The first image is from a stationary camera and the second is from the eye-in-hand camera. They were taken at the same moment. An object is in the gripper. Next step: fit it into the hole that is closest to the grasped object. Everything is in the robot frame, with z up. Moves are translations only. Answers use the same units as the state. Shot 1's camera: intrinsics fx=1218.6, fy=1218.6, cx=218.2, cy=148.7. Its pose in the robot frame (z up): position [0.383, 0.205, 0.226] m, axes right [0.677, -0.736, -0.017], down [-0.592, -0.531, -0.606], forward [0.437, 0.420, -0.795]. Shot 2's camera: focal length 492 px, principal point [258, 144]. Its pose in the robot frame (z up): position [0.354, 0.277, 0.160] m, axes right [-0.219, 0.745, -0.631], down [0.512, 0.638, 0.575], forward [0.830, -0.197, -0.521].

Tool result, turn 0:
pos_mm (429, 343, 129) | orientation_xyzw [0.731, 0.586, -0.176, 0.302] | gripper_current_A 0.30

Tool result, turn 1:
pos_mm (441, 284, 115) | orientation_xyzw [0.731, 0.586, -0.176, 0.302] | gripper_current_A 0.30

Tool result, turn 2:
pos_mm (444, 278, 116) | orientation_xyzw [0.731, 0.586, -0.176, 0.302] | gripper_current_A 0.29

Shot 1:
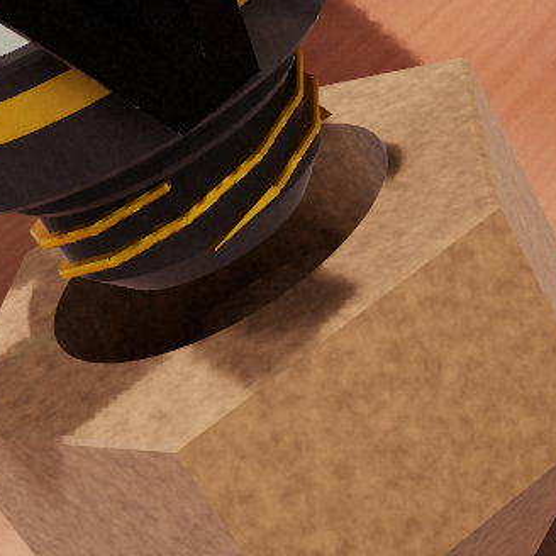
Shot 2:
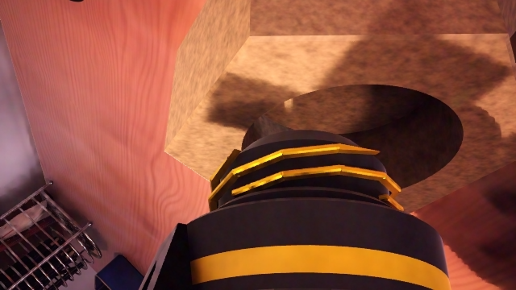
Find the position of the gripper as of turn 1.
(441, 284, 115)
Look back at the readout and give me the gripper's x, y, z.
(444, 278, 116)
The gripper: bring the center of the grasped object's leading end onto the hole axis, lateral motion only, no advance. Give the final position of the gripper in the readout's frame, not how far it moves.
(451, 289, 107)
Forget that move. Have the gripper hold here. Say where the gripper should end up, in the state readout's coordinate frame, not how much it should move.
(444, 278, 116)
